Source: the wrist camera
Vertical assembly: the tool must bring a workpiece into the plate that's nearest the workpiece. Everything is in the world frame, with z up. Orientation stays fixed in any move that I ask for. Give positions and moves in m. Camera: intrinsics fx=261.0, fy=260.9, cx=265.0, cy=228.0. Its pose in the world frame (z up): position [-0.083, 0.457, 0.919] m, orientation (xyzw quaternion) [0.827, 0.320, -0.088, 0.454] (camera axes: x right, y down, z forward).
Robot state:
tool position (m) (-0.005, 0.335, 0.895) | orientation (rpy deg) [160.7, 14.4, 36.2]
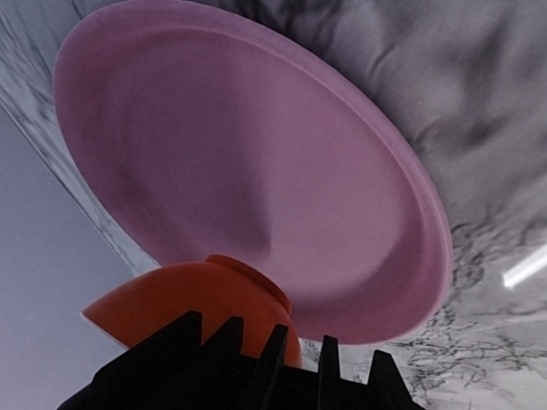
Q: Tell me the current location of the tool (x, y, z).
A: (-0.005, 0.335, 0.895)

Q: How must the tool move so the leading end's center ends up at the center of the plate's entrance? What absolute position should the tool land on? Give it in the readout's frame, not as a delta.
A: (-0.032, 0.354, 0.891)
